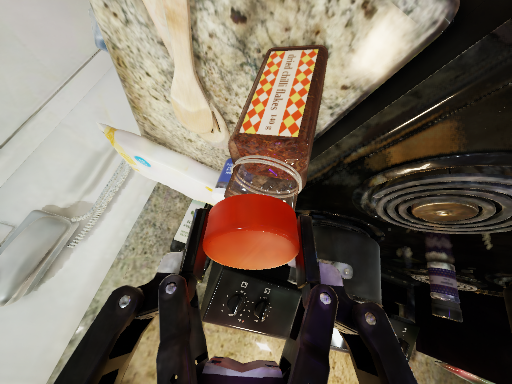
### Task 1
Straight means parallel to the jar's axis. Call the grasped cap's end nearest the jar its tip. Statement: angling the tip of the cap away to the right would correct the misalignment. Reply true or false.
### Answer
true
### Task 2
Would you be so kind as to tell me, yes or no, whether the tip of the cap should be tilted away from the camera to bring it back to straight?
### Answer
No
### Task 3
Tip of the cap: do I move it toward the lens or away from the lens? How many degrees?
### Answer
Toward the lens, 21°
